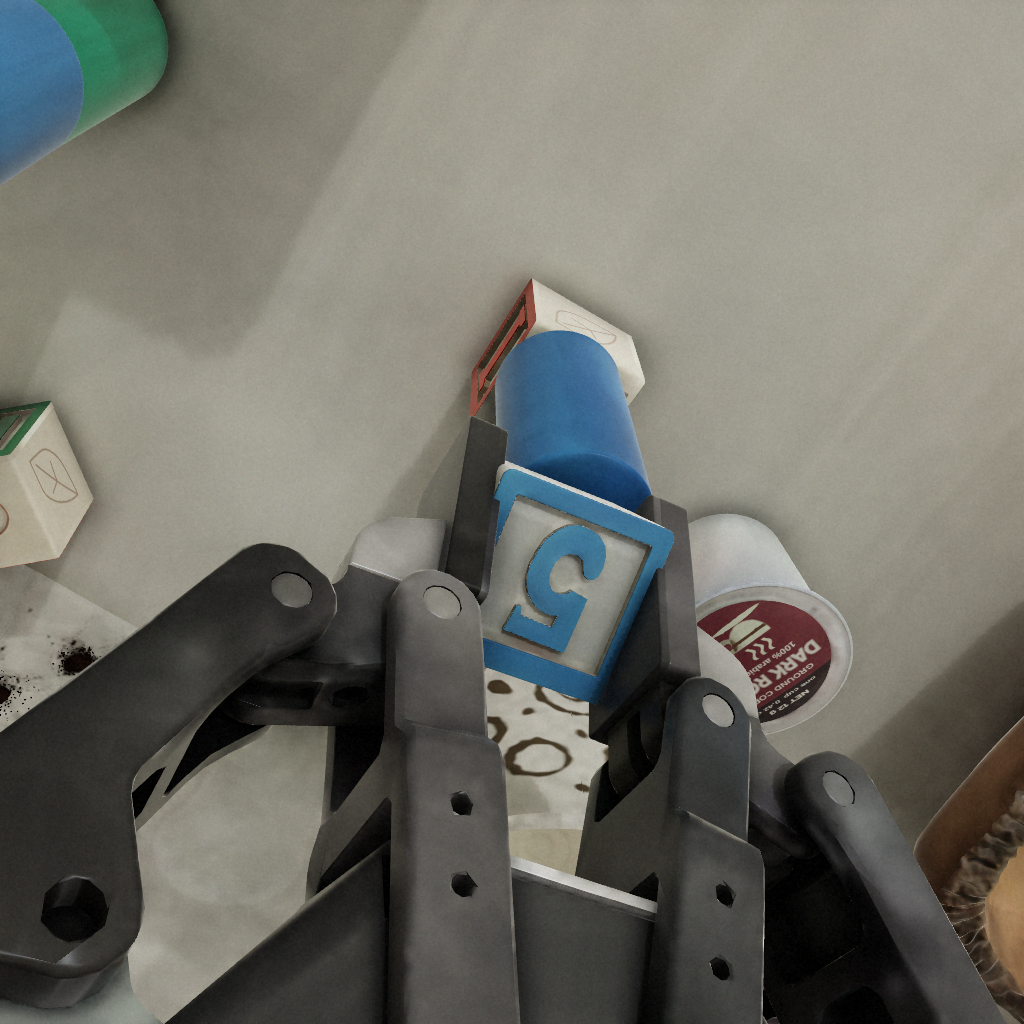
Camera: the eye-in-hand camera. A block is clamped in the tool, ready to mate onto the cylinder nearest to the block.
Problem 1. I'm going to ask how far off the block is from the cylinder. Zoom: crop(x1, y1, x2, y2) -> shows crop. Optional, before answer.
crop(280, 310, 790, 820)
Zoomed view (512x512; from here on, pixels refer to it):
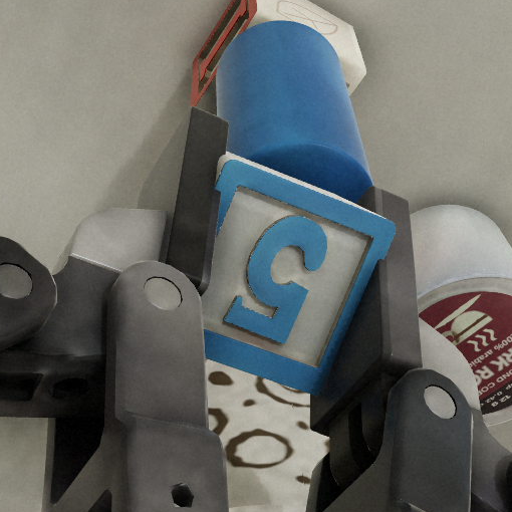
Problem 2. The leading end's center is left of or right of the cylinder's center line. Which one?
left
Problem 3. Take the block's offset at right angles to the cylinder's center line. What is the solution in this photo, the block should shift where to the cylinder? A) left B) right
B
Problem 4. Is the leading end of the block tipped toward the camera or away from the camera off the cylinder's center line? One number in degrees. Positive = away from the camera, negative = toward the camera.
+20
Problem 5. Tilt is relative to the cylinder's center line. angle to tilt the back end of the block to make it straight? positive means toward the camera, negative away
-20°
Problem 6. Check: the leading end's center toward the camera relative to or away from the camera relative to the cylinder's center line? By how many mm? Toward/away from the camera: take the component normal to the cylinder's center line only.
away, 0.4 mm
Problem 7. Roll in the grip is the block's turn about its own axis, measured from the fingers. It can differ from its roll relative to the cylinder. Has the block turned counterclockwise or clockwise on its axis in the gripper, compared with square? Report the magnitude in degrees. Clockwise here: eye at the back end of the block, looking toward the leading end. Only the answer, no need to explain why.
counterclockwise, 1°
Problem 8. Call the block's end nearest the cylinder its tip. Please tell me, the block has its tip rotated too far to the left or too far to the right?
Too far to the left.
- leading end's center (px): [237, 245]
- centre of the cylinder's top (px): [298, 211]
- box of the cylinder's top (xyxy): [220, 142, 377, 276]
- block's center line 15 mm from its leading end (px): [255, 263]
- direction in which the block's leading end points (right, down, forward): [-0.20, -0.16, 0.97]
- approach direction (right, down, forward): [-0.02, -0.51, 0.86]
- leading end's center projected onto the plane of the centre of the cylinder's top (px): [235, 219]
